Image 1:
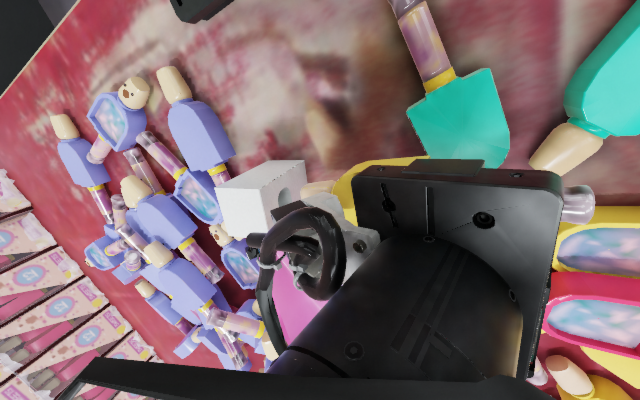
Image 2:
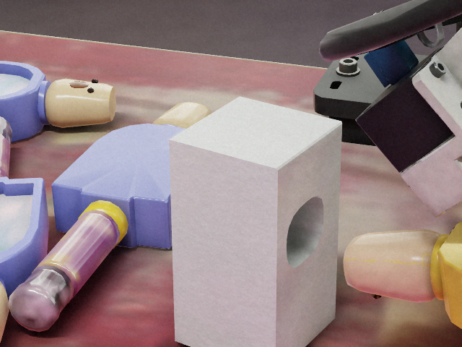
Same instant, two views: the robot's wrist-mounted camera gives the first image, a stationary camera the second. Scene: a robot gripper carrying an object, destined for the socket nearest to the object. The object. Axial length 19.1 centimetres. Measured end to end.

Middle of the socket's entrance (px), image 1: (285, 202)
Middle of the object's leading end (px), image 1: (305, 194)
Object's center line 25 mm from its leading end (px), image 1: (327, 195)
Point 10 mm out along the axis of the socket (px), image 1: (294, 202)
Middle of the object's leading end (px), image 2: (351, 261)
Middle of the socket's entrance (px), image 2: (305, 231)
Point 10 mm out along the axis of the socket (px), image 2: (328, 238)
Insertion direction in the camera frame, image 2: [-0.84, -0.24, 0.49]
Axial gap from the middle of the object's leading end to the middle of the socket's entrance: 18 mm
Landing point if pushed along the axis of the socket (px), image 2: (310, 248)
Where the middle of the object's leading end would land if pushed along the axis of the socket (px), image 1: (289, 194)

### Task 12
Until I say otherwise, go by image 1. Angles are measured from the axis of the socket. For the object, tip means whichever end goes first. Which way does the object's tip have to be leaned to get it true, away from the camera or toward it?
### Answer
Toward

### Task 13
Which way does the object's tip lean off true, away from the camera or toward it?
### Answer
Away

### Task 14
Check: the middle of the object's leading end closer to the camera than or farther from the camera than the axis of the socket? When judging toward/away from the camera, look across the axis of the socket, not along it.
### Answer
Farther

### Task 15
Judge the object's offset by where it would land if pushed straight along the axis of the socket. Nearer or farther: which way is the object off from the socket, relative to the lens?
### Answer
Farther

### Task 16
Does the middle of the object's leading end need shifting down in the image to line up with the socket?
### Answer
Yes

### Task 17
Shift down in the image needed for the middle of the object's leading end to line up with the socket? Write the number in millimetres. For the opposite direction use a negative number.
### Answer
8

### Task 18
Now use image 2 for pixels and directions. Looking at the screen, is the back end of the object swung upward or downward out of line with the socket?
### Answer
upward
